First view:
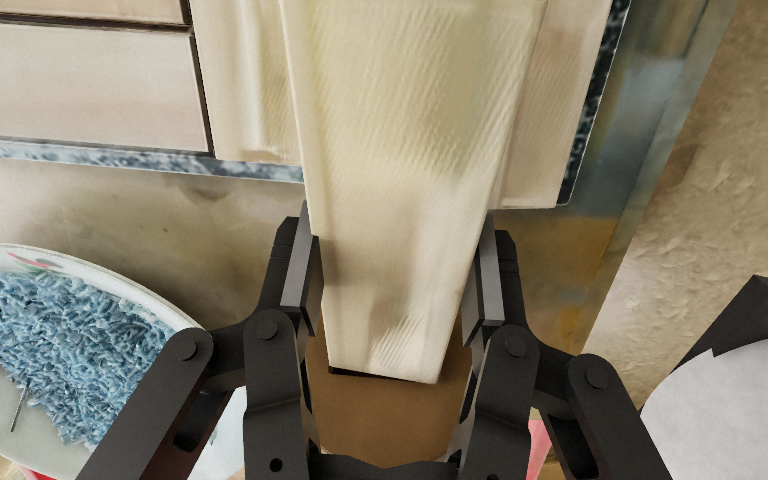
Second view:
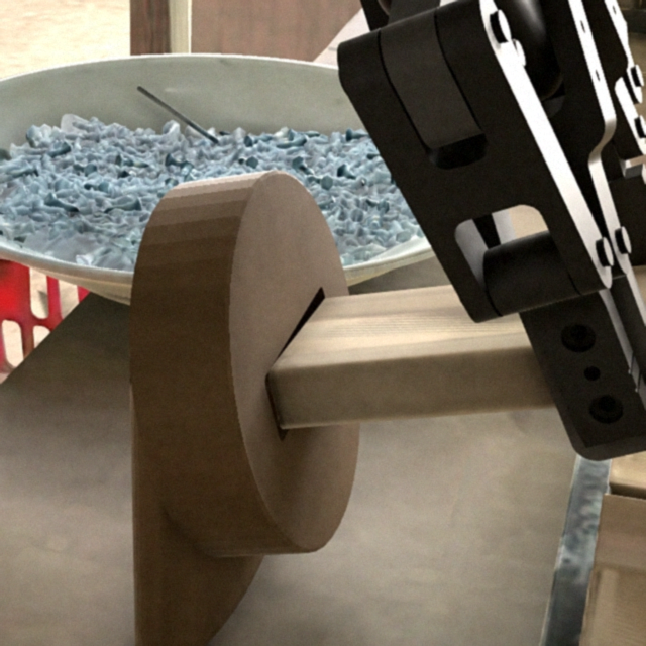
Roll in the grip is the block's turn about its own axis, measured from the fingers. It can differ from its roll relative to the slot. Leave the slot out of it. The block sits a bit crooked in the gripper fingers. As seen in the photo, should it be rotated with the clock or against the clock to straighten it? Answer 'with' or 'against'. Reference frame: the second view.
against
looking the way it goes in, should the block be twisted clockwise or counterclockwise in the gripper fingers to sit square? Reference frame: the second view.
counterclockwise
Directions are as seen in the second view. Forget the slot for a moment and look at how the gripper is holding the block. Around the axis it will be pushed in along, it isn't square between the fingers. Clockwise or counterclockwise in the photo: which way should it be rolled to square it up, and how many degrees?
counterclockwise, 6 degrees
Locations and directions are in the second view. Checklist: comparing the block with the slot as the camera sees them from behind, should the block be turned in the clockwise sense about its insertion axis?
No
